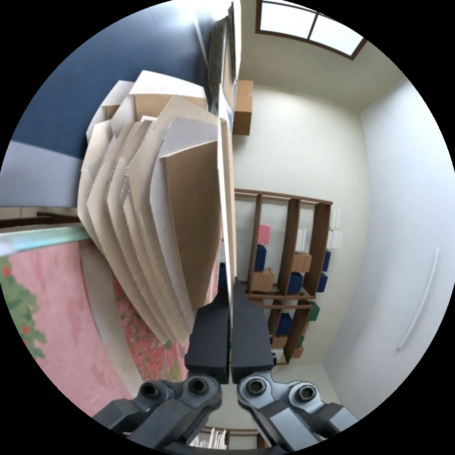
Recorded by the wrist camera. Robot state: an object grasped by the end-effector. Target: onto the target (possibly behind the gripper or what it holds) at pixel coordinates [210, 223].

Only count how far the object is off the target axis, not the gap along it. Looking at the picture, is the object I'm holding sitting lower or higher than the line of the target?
higher
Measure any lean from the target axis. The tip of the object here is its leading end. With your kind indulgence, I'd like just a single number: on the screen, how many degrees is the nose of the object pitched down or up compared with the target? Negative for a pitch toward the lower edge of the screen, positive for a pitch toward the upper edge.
-7°
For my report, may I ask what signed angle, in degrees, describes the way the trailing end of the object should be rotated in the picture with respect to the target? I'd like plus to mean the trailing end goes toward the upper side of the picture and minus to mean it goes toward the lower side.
-7°
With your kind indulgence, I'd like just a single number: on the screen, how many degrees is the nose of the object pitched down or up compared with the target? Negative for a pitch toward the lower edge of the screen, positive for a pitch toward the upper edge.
-7°
